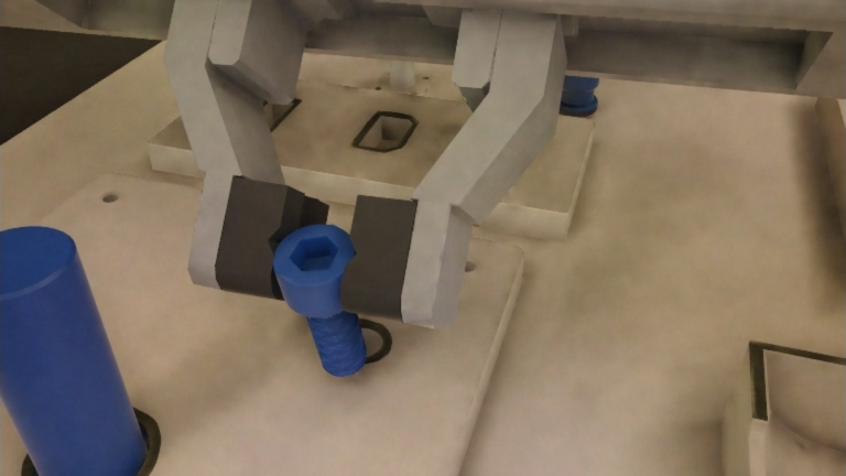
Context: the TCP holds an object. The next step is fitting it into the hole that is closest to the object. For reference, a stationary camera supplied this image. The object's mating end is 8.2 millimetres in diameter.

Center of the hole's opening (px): (359, 341)
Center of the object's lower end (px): (345, 359)
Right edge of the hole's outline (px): (383, 339)
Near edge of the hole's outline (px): (361, 358)
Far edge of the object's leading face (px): (343, 340)
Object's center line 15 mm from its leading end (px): (329, 307)
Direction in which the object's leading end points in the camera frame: [0.09, 0.68, 0.72]
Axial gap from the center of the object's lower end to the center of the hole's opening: 4 mm
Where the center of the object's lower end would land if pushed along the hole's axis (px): (346, 374)
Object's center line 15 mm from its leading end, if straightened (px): (339, 295)

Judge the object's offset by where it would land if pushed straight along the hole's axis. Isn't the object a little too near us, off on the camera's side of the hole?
Yes

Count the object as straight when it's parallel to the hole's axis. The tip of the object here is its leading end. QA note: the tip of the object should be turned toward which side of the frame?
Left

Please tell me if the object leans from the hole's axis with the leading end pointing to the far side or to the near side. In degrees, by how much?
10° to the far side

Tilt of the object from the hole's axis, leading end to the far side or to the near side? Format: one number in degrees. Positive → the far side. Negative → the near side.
10
